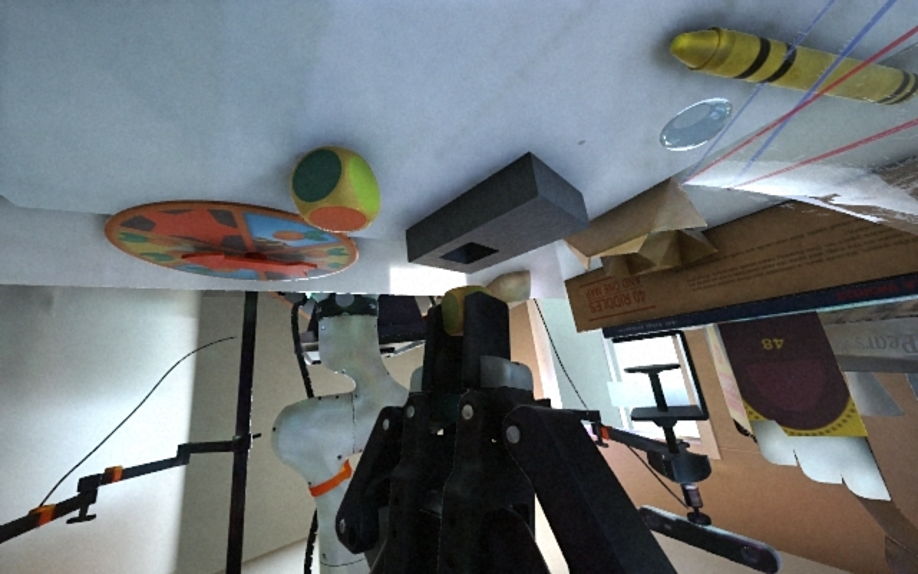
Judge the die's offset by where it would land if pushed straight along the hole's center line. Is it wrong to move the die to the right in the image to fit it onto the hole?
No
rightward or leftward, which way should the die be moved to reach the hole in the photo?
rightward
